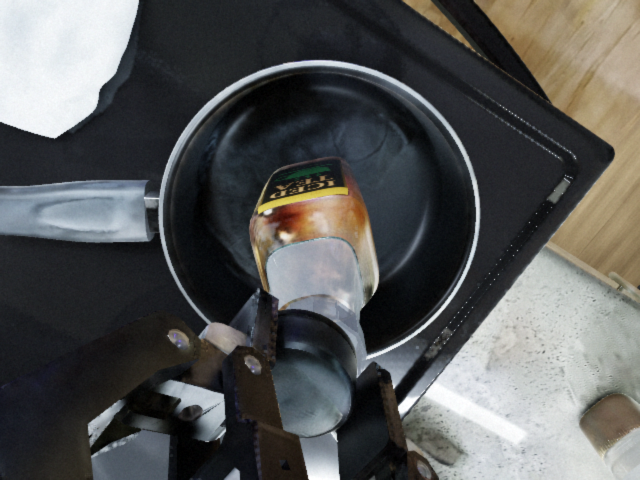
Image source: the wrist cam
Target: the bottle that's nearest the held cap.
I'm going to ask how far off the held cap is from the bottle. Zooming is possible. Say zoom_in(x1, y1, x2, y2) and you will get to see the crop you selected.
zoom_in(190, 240, 400, 450)
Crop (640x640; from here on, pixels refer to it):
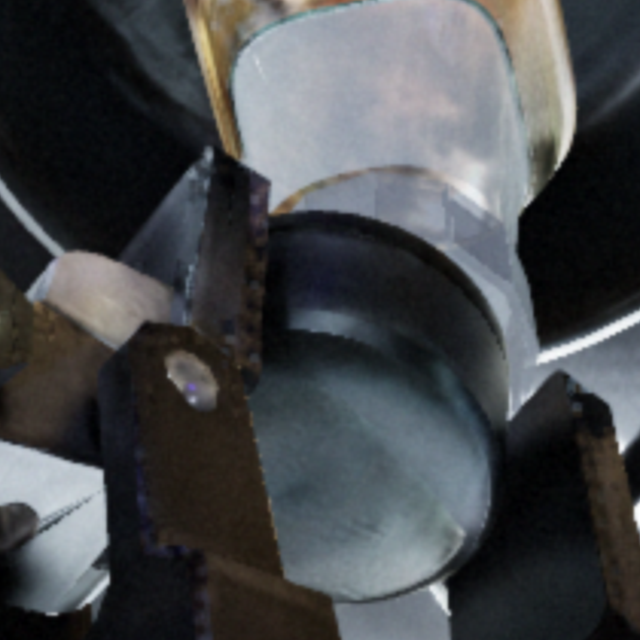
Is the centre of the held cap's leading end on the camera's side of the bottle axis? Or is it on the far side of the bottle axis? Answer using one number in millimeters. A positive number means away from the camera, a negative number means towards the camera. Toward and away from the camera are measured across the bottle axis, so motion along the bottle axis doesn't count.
-5
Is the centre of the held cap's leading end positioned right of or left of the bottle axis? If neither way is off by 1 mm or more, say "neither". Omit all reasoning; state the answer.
Left
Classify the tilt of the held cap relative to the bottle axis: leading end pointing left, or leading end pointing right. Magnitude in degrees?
Right, 5°
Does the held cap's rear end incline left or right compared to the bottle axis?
Left
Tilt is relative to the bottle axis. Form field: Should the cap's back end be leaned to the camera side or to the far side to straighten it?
The back end should be leaned 6° to the camera side.
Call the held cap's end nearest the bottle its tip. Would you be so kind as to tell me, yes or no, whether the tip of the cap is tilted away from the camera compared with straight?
No
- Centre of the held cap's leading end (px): (340, 353)
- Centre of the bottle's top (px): (389, 363)
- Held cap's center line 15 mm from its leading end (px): (323, 447)
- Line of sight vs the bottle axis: 34°
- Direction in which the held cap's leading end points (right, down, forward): [0.08, -0.44, 0.89]
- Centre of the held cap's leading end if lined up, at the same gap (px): (390, 388)
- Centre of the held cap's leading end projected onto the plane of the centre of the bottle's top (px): (341, 328)
